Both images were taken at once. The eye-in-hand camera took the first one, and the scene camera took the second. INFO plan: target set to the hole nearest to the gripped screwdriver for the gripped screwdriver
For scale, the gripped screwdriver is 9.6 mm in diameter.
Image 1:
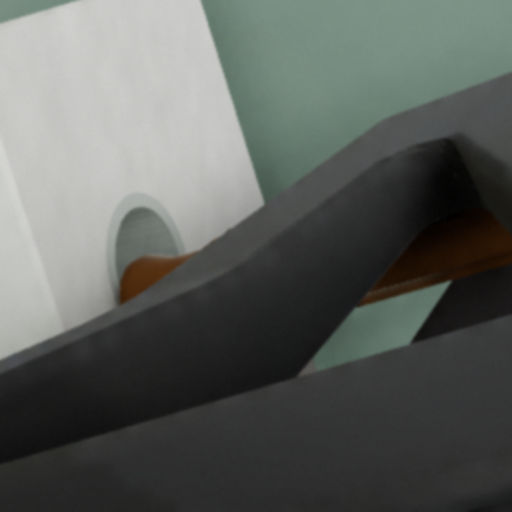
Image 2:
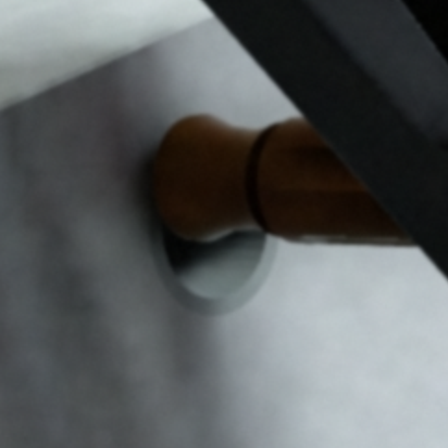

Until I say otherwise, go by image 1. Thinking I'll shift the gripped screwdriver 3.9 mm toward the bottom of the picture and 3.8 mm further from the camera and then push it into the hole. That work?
Not yet. That move goes the wrong way. Tilt the gripped screwdriver's rear end 5° toward the bottom of the picture, pivoting on its leading end. Move the gripped screwdriver 3.9 mm toward the top of the picture and 3.8 mm further from the camera. Then guide it straight in.
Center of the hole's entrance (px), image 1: (149, 266)
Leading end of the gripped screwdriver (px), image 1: (147, 311)
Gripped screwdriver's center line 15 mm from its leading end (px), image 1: (293, 266)
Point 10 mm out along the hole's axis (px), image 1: (243, 247)
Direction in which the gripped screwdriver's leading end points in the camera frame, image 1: [-0.87, 0.33, 0.37]
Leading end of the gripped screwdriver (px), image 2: (190, 177)
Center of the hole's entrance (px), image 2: (215, 224)
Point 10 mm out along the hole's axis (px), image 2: (309, 228)
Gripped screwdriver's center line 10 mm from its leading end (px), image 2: (292, 179)
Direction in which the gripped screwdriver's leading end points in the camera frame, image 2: [-0.80, 0.00, 0.60]
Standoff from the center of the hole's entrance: 1.4 mm
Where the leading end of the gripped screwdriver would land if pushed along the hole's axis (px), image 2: (177, 176)
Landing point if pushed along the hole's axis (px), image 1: (134, 313)
